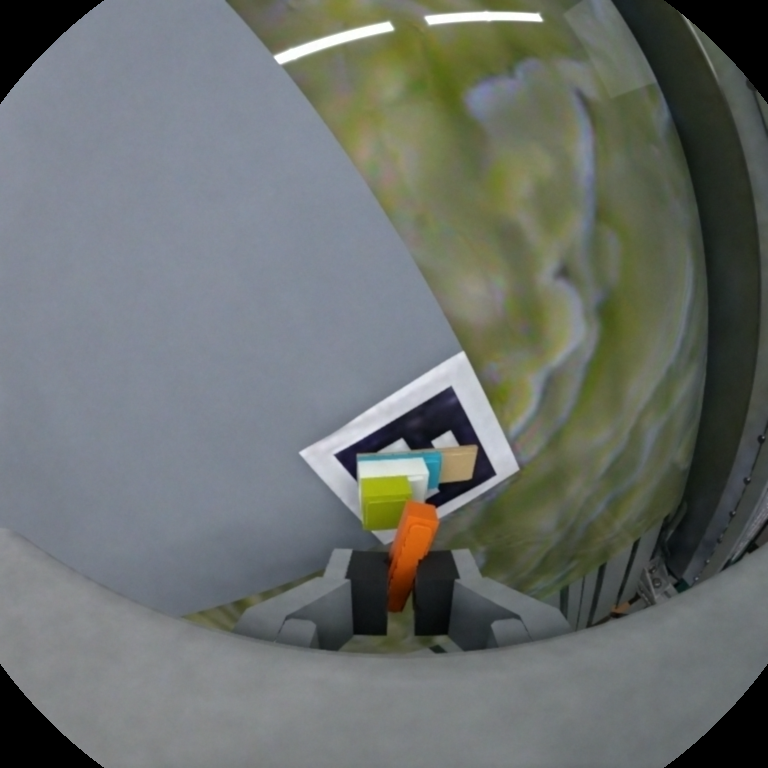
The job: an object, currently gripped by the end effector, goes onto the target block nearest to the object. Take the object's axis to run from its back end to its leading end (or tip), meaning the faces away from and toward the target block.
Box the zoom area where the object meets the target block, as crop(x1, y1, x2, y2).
crop(320, 450, 480, 610)
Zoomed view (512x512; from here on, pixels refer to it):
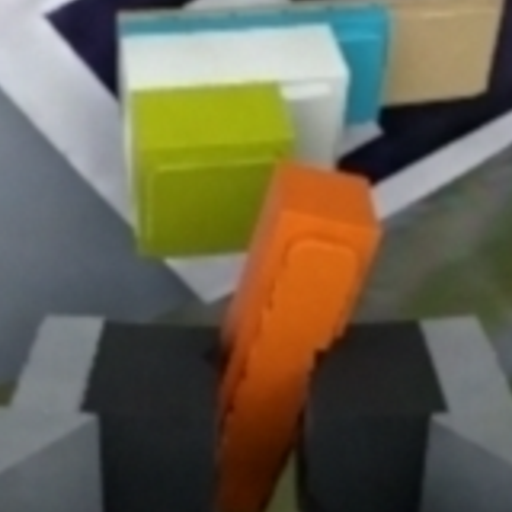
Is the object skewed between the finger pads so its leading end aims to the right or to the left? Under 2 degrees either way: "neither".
neither
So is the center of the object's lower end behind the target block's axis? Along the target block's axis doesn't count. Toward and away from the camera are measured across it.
No
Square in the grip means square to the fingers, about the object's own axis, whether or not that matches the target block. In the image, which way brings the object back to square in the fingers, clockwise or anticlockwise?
anticlockwise
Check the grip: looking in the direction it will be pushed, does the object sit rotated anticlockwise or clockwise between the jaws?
It sits rotated clockwise between the jaws.
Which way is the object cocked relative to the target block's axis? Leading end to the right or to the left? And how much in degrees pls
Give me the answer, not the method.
7 degrees right
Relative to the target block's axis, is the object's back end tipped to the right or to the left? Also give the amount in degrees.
7 degrees left
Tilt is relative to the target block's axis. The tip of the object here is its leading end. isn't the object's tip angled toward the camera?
no
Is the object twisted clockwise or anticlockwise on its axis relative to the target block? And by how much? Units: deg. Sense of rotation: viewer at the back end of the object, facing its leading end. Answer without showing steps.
14 degrees clockwise
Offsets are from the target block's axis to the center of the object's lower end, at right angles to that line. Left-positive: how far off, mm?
-2.6 mm
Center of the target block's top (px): [217, 212]
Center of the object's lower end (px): [270, 320]
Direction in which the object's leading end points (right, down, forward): [0.04, -0.08, 1.00]
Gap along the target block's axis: 16.5 mm
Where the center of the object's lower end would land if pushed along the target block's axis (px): [240, 196]
